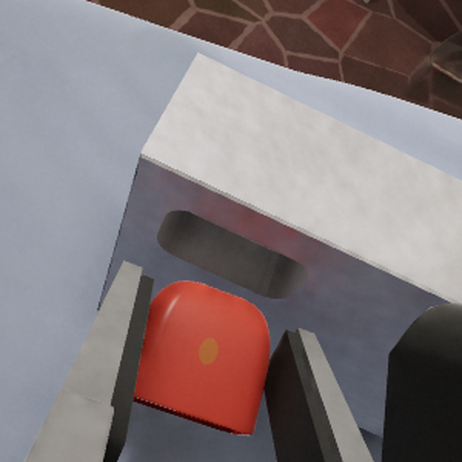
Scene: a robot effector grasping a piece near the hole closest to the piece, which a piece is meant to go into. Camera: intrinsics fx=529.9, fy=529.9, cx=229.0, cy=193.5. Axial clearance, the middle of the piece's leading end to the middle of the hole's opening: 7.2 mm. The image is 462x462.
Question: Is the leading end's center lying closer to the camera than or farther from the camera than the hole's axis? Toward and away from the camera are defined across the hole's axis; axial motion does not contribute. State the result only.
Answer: Farther

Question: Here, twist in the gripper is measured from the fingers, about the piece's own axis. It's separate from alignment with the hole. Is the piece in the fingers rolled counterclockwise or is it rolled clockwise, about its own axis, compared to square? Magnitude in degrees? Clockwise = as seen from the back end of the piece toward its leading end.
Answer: Counterclockwise, 2°

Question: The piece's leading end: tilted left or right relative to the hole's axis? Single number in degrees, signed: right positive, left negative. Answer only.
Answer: -4

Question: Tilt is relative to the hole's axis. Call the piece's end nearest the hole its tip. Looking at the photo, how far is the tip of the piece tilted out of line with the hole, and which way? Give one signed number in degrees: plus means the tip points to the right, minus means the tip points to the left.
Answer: -4°

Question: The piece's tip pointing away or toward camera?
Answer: toward

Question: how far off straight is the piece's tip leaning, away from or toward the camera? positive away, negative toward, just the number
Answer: -9°

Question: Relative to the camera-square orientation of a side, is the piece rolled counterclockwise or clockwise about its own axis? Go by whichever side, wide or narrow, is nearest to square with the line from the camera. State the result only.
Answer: Clockwise
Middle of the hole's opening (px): (229, 257)
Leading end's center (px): (216, 293)
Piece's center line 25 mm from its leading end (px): (181, 412)
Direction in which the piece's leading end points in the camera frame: [0.27, -0.85, 0.44]
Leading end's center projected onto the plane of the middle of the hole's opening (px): (227, 266)
